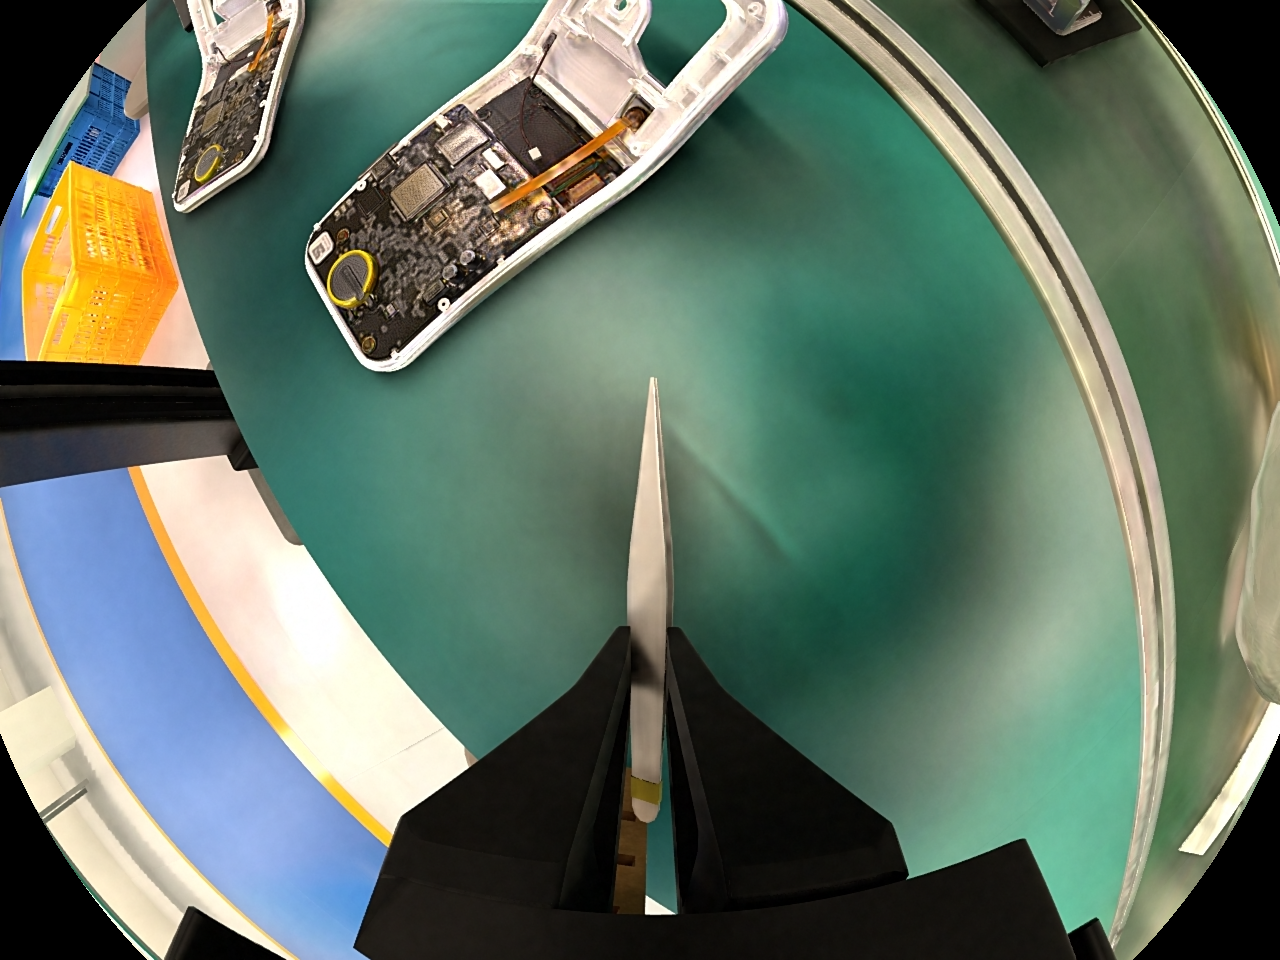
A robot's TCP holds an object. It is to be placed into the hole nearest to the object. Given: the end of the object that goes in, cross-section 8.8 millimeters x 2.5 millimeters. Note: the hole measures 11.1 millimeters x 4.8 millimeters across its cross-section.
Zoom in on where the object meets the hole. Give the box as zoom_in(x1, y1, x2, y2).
zoom_in(530, 730, 720, 920)
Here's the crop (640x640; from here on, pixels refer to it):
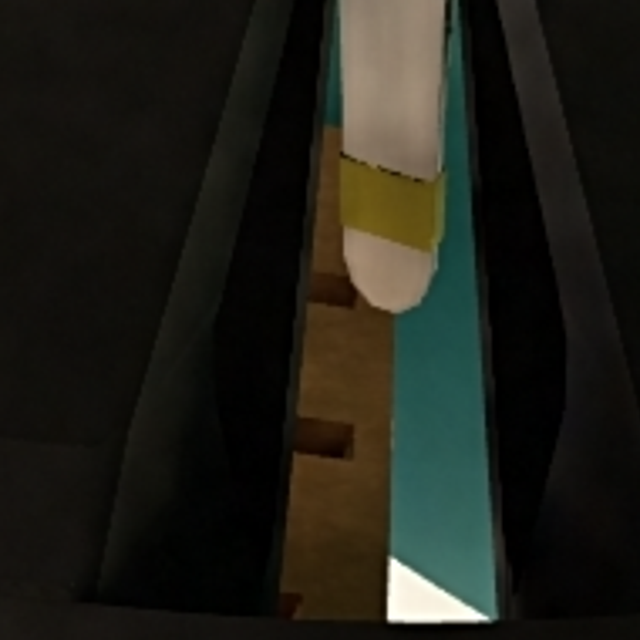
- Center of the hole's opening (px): (296, 434)
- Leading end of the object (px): (389, 301)
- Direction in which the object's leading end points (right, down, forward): [0.00, 0.99, 0.14]
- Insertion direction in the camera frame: [-0.20, 0.97, 0.12]
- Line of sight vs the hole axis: 38 degrees
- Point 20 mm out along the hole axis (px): (337, 308)
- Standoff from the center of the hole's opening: 16.8 mm
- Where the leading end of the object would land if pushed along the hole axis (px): (351, 406)
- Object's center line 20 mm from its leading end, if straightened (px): (439, 153)
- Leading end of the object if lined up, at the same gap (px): (330, 329)
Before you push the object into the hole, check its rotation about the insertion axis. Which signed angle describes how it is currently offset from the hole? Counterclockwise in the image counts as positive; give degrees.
-23°
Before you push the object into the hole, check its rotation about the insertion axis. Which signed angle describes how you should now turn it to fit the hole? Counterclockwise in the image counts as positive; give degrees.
+23°
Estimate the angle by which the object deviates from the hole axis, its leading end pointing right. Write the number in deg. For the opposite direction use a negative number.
11
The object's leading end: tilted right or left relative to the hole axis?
Right
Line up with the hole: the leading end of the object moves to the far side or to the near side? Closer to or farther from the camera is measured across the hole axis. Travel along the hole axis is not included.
Near side
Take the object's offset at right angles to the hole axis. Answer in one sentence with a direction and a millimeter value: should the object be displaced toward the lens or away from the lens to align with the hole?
It should be displaced 5.5 mm toward the lens.
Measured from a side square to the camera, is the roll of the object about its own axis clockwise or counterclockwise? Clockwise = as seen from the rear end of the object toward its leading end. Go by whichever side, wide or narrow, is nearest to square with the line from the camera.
Clockwise
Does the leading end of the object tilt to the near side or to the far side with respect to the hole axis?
Far side
